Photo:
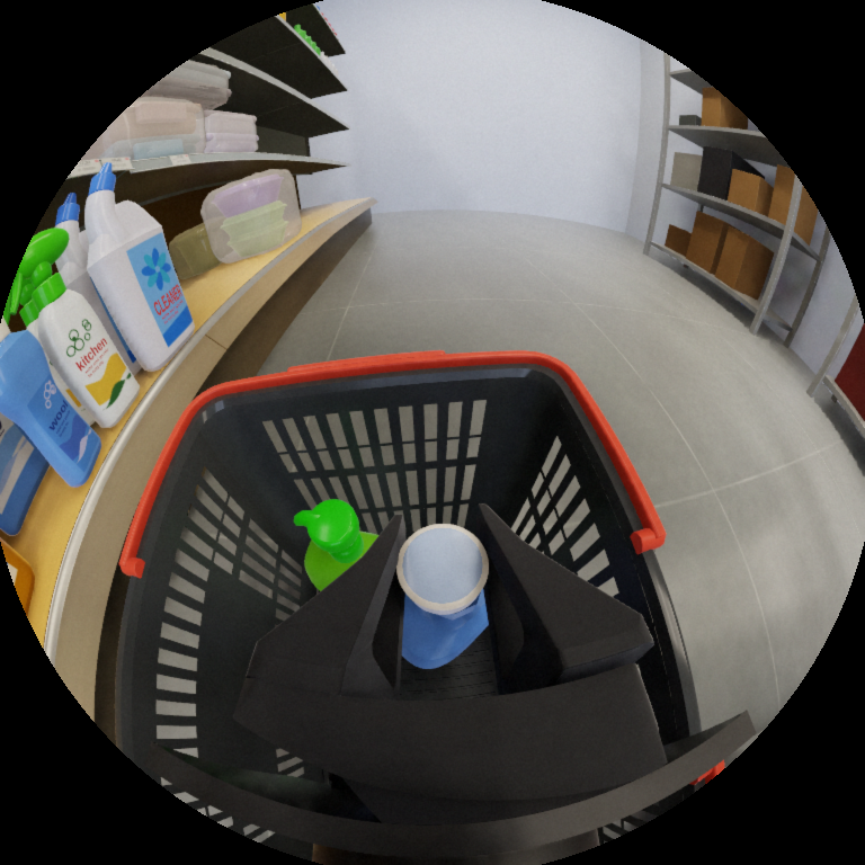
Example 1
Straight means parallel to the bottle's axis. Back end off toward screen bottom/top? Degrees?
Toward screen bottom, 5°
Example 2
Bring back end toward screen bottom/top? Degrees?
Toward screen top, 5°
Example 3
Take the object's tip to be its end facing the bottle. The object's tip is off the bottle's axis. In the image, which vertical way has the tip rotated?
Up
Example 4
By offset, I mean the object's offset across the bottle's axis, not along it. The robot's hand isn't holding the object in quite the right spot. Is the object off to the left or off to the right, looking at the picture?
It's off to the left.
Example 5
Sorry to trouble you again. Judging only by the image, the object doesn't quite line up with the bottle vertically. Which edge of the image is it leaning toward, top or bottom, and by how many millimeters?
Top, 2 mm
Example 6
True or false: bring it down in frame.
True
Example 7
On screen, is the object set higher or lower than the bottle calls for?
higher
